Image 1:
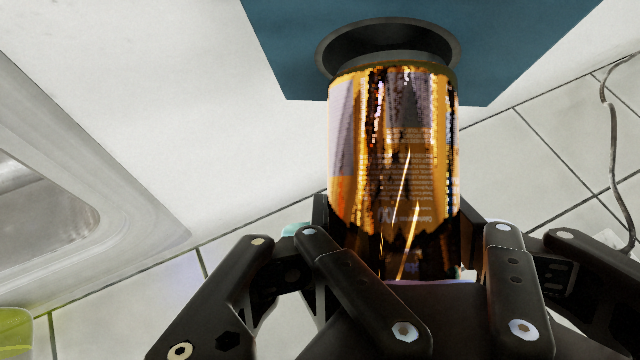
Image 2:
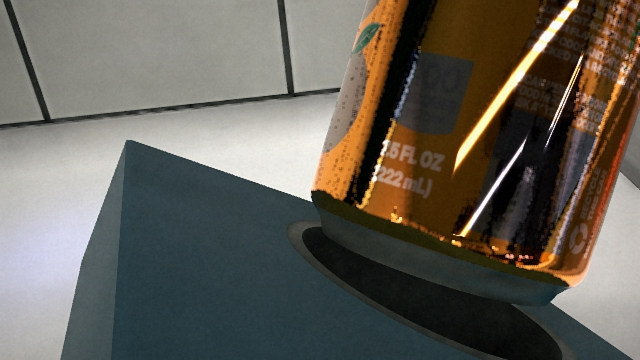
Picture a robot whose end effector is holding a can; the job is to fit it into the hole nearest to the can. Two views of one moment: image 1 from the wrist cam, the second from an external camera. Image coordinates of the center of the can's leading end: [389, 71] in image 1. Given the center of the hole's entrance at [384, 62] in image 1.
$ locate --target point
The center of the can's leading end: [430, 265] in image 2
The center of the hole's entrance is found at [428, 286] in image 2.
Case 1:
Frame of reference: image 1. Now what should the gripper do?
Swing the can's rear end 3° to the left and 8° toward the viewer, pivoting on its leading end. Move the can 2.4 mm to the left and 0.7 mm away from the viewer. Then slide it straight in.
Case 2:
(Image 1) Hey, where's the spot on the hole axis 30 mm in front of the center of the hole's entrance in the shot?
[381, 124]
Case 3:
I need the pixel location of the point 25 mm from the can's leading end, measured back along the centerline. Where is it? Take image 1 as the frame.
[390, 125]
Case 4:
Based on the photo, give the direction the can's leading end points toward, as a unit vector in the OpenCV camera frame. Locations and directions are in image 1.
[-0.01, -1.00, 0.03]
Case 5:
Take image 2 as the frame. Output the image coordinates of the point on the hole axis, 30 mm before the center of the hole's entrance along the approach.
[487, 158]
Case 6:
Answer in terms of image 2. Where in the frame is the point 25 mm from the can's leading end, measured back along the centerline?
[465, 151]
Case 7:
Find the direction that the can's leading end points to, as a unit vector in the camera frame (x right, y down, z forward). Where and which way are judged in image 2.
[-0.29, 0.96, 0.04]
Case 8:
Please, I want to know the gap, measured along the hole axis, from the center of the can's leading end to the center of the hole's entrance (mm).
4.8 mm
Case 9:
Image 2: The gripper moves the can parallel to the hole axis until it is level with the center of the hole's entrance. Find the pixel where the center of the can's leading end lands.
[421, 285]
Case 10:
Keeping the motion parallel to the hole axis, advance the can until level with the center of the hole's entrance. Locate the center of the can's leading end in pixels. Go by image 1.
[389, 61]
